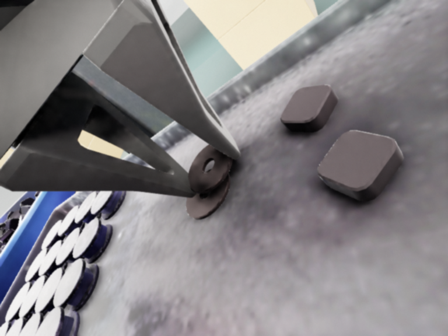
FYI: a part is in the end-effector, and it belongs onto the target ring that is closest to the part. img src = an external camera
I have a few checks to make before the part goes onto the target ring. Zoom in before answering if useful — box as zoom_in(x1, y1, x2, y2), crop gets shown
zoom_in(140, 100, 290, 250)
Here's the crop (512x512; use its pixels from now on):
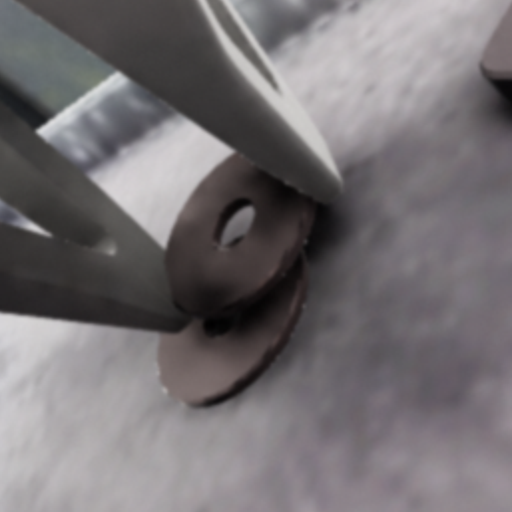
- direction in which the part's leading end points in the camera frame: [0.64, 0.47, 0.60]

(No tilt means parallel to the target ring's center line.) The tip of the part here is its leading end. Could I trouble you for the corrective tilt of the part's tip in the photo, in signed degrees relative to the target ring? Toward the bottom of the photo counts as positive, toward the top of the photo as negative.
+3°

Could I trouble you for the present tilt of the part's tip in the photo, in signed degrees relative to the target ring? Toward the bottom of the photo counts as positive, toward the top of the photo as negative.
-3°

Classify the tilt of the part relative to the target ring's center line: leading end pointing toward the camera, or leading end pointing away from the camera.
away

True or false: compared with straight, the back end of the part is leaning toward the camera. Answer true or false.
true
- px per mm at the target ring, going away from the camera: 3.6
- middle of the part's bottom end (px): [242, 230]
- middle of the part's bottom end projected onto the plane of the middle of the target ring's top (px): [262, 246]
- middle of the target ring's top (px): [224, 311]
